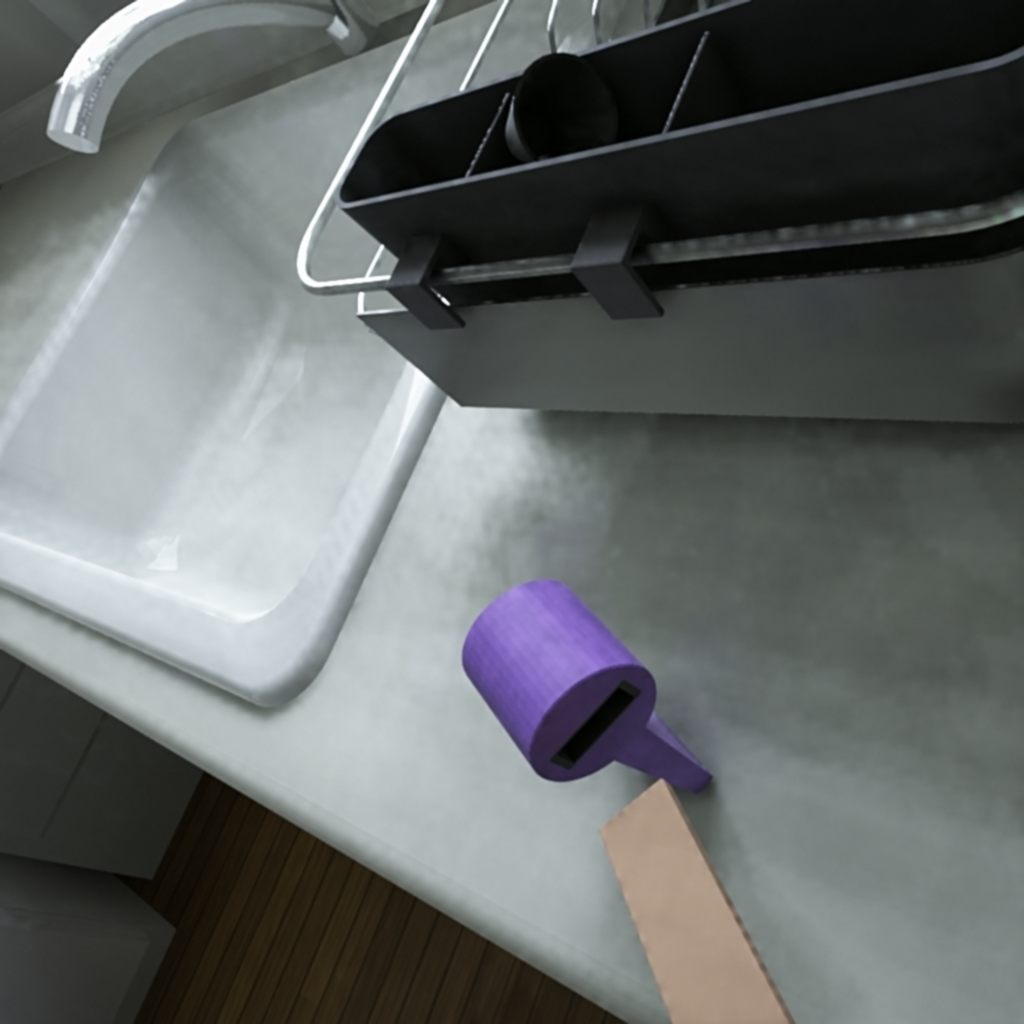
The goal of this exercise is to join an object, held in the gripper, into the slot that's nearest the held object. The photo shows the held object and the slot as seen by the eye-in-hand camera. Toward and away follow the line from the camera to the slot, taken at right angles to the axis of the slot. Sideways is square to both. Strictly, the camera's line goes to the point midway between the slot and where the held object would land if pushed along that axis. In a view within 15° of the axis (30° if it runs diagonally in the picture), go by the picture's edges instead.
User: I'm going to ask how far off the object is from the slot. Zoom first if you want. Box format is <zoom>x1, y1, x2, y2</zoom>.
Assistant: <zoom>410, 494, 940, 1024</zoom>
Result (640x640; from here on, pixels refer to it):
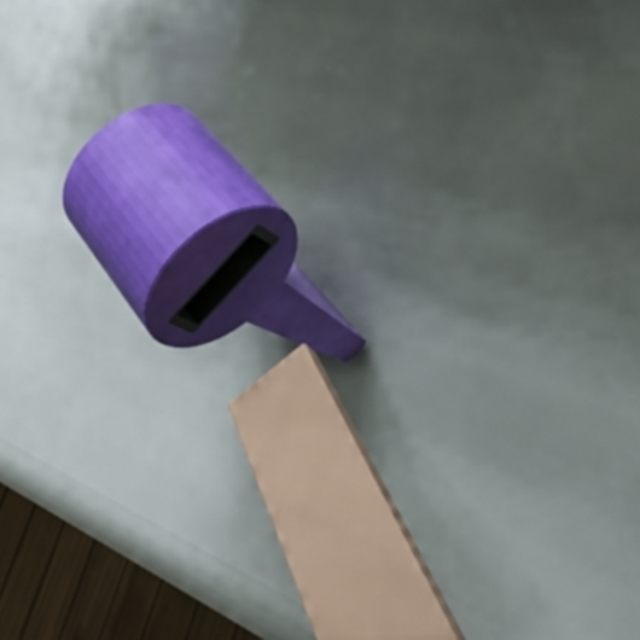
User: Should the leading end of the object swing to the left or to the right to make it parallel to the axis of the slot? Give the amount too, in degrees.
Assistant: 10.0° left
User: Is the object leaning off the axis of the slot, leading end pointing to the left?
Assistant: No
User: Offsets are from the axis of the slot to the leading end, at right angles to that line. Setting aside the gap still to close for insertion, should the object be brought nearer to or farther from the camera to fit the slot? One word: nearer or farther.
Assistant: farther
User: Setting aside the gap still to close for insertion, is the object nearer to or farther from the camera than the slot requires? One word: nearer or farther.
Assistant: nearer
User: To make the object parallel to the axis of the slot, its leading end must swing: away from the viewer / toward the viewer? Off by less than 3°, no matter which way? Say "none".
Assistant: Toward
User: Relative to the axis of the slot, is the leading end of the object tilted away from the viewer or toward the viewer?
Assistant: Away
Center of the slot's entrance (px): (224, 279)
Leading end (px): (271, 379)
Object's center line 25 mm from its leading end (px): (310, 464)
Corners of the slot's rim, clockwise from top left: (252, 232), (271, 245), (197, 325), (176, 315)
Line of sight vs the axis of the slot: 57.8°
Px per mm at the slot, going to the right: 4.2
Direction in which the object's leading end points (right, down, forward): [-0.17, -0.36, 0.92]
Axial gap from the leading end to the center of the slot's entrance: 29.2 mm
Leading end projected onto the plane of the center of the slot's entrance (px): (199, 288)
